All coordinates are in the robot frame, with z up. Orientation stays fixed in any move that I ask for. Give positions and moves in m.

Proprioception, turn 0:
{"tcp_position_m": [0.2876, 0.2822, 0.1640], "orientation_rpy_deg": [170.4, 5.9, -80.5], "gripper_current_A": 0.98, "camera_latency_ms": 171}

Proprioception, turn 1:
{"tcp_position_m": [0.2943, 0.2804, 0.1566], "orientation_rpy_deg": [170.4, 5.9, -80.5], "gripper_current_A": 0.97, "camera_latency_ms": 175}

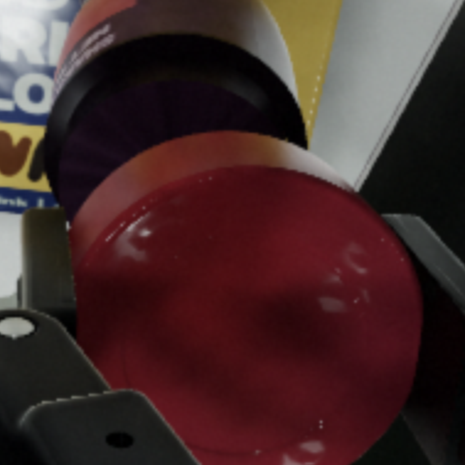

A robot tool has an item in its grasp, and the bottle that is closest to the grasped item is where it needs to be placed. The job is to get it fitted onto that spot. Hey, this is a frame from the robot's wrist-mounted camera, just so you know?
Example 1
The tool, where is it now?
[0.2943, 0.2804, 0.1566]
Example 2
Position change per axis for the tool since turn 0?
[0.0067, -0.0018, -0.0074]
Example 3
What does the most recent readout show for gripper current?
0.97 A
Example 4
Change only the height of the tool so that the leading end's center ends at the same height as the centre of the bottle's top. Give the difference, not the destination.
[0.0000, 0.0000, -0.0349]
